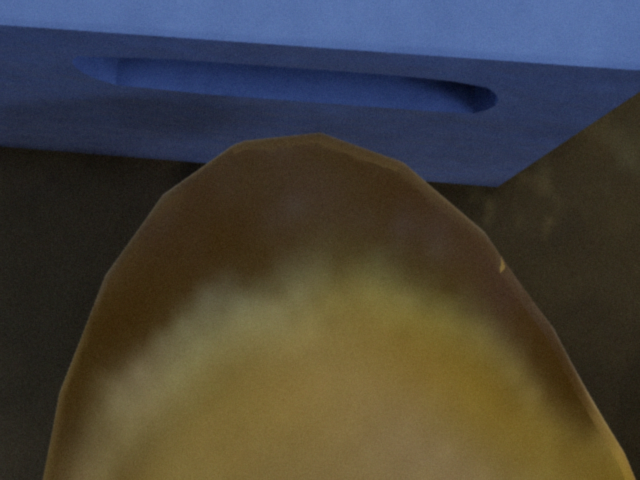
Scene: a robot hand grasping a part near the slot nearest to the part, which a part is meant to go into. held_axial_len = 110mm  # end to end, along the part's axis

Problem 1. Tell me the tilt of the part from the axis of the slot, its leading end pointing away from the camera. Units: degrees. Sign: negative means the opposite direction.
0
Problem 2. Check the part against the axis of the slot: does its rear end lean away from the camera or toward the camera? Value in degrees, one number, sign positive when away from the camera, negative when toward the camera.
0
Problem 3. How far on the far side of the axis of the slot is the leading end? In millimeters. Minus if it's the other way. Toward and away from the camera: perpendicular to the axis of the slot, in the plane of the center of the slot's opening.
-2.6
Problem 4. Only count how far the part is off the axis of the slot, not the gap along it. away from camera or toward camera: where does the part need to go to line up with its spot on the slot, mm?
away from camera, 2.6 mm
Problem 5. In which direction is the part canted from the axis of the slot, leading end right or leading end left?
Left
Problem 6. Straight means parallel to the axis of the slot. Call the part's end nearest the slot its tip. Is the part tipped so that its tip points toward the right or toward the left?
Its tip points toward the left.
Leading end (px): (281, 137)
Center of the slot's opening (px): (284, 85)
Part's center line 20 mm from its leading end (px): (301, 329)
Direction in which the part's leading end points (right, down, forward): [-0.10, -0.99, 0.03]
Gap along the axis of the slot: 6.1 mm
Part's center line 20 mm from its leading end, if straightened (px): (263, 330)
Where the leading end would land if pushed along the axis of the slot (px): (287, 79)
